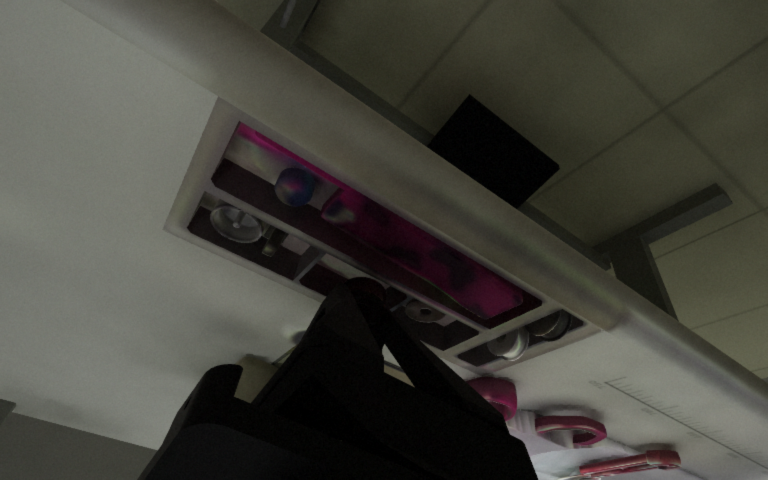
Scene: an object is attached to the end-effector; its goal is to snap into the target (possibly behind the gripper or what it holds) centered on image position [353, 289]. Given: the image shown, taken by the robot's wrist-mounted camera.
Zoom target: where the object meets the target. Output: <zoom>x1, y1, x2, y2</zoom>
<zoom>250, 180, 510, 440</zoom>
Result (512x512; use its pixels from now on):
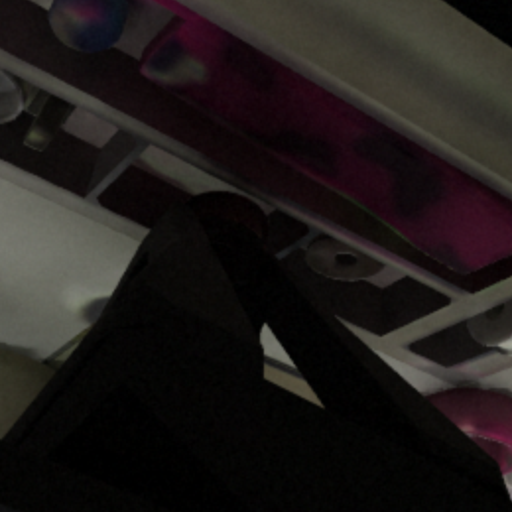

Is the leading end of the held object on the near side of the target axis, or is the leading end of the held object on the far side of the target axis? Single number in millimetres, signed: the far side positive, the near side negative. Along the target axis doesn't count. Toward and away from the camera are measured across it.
-6

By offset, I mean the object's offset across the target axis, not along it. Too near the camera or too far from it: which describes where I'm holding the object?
Too near the camera.
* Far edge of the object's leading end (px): (216, 255)
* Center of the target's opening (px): (203, 215)

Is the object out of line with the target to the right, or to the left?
right

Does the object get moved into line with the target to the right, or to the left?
left

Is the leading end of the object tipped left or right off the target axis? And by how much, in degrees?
0 degrees

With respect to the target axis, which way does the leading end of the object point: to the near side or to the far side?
Far side

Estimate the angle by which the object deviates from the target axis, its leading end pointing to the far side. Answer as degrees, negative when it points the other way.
11
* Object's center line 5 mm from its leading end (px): (220, 240)
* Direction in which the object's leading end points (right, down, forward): [0.09, -0.61, 0.79]
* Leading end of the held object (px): (223, 224)
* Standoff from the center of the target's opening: 5 mm
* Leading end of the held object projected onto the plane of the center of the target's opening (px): (227, 205)
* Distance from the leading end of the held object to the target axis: 8 mm
